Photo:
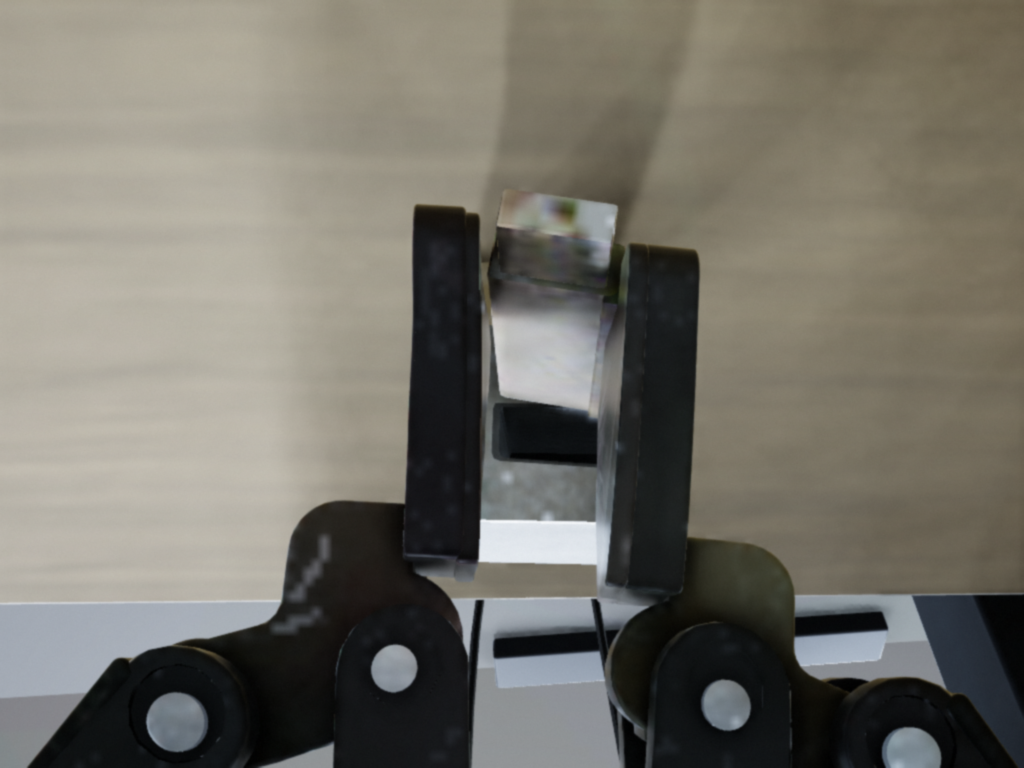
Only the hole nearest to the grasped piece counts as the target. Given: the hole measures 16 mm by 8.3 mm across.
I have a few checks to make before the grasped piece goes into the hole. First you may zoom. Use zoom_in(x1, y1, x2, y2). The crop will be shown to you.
zoom_in(440, 210, 790, 560)
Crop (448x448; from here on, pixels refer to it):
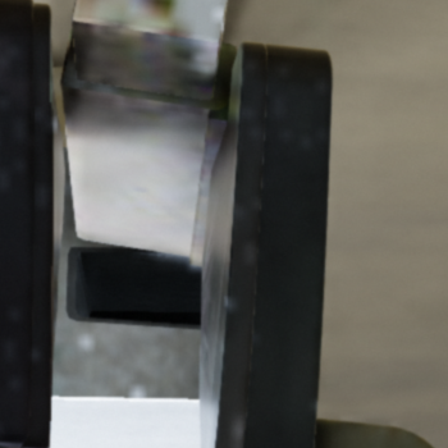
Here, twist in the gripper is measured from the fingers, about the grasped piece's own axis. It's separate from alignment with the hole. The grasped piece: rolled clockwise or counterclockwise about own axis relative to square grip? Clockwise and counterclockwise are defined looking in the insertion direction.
clockwise
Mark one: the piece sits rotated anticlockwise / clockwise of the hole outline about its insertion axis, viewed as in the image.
clockwise
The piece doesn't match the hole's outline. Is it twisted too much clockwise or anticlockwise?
clockwise
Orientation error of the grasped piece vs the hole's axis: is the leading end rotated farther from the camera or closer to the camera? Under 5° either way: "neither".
neither
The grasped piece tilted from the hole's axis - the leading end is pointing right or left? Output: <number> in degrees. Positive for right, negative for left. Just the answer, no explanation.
-1
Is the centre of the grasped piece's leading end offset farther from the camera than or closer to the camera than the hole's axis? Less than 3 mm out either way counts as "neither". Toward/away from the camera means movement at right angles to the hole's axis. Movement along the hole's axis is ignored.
farther
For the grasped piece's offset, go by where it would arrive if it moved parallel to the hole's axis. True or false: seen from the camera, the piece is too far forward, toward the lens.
False
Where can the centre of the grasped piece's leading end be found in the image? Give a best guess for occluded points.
(145, 227)
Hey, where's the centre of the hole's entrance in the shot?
(147, 288)
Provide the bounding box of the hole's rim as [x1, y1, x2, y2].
[75, 251, 218, 325]
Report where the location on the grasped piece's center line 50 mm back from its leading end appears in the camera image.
(151, 27)
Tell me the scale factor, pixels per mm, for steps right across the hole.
8.9
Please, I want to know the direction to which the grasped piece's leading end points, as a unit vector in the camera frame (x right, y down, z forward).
[0.02, 0.32, 0.95]
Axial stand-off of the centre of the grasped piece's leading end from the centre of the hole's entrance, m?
Can't tell exactly when looking along the axis: roughly 0.0000 to 0.0060 m. A side view would settle it.
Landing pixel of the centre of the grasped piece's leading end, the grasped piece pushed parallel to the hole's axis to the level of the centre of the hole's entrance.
(145, 235)
